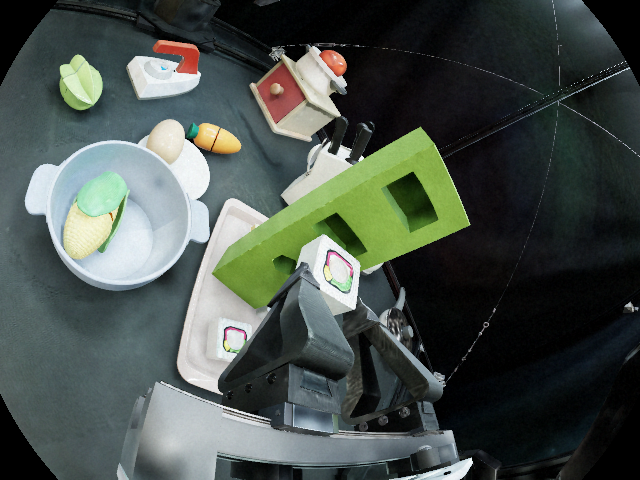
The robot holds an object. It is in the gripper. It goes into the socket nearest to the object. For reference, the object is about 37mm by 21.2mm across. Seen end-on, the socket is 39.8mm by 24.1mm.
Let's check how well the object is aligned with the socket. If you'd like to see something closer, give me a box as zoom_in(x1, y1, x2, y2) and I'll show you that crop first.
zoom_in(260, 190, 400, 330)
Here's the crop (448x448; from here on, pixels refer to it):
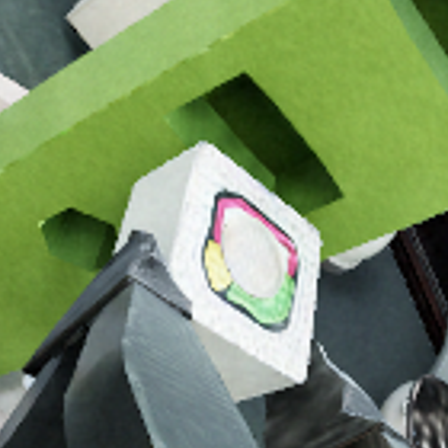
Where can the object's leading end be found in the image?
(231, 204)
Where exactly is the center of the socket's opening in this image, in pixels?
(256, 157)
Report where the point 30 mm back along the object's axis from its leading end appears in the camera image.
(207, 325)
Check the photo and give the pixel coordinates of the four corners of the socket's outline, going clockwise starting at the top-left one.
(159, 117), (248, 69), (348, 195), (263, 232)
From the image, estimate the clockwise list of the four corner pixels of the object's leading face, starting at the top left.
(138, 176), (202, 136), (321, 231), (254, 261)
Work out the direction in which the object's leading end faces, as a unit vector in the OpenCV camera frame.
[0.18, -0.73, 0.66]
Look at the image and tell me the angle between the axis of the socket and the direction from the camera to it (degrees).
40 degrees
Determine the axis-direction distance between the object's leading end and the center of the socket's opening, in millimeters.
13.5 mm
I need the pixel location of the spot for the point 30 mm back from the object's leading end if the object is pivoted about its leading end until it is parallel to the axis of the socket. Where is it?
(207, 313)
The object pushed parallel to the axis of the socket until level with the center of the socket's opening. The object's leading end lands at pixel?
(239, 164)
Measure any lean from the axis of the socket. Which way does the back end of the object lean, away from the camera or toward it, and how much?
Away from the camera, 8 degrees.
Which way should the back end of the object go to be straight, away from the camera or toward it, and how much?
Toward the camera, 8 degrees.
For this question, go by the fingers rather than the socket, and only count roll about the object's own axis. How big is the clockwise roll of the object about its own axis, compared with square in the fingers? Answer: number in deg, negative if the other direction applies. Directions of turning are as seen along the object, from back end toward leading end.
-1
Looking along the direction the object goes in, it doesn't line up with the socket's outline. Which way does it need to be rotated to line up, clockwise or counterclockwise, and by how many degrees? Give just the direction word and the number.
clockwise 7
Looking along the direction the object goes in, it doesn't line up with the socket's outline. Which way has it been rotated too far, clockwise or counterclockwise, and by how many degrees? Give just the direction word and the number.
counterclockwise 7
